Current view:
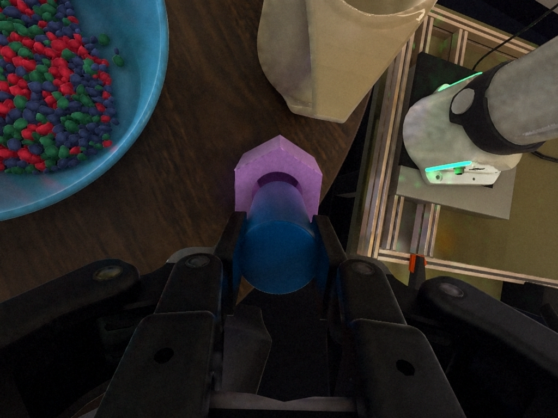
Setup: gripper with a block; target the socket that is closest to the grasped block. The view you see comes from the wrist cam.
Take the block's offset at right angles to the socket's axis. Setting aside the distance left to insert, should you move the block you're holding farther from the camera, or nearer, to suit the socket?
Nearer

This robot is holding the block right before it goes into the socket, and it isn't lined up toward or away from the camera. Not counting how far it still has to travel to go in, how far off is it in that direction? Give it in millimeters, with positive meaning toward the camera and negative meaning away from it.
-3.8 mm

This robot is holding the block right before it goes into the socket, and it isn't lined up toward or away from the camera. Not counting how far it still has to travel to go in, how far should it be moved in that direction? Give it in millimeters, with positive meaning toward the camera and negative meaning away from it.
+3.8 mm

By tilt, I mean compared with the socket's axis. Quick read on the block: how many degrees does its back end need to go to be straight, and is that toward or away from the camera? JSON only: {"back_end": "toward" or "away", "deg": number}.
{"back_end": "away", "deg": 6}

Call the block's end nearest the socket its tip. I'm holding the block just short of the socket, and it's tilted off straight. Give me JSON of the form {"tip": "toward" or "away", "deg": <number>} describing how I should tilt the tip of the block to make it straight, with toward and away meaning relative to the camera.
{"tip": "toward", "deg": 6}

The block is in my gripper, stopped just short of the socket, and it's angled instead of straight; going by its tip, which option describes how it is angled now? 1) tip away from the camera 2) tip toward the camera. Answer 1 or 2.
1
